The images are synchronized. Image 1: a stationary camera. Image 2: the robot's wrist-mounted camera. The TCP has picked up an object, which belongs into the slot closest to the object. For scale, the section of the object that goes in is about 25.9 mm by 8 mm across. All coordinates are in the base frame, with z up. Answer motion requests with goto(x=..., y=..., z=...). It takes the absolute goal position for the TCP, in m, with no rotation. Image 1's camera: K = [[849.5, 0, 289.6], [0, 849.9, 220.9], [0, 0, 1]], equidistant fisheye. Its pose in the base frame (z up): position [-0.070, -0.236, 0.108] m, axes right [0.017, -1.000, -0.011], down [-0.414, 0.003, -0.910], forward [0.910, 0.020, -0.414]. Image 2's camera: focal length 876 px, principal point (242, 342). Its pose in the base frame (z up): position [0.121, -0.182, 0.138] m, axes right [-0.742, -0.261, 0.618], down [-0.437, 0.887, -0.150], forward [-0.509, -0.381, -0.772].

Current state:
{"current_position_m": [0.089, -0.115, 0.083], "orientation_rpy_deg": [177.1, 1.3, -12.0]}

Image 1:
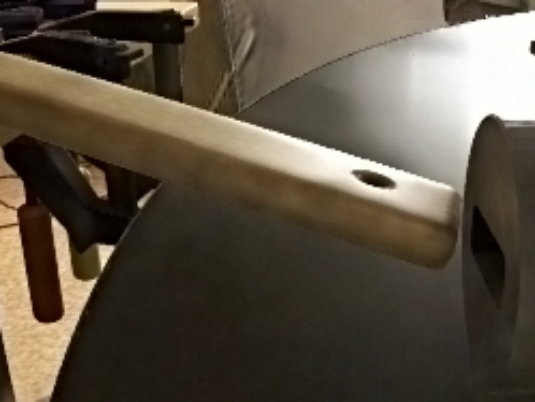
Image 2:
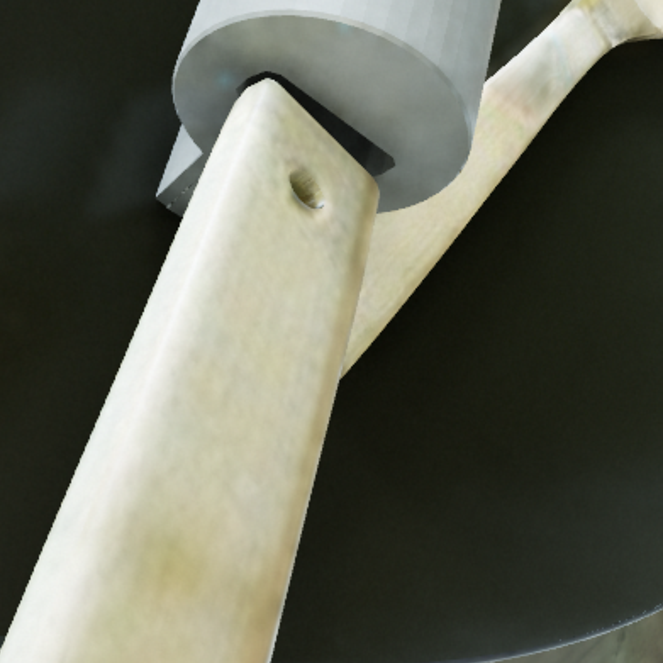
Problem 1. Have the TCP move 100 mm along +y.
goto(x=0.089, y=-0.015, z=0.083)
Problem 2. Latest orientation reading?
[177.1, 1.3, -12.0]
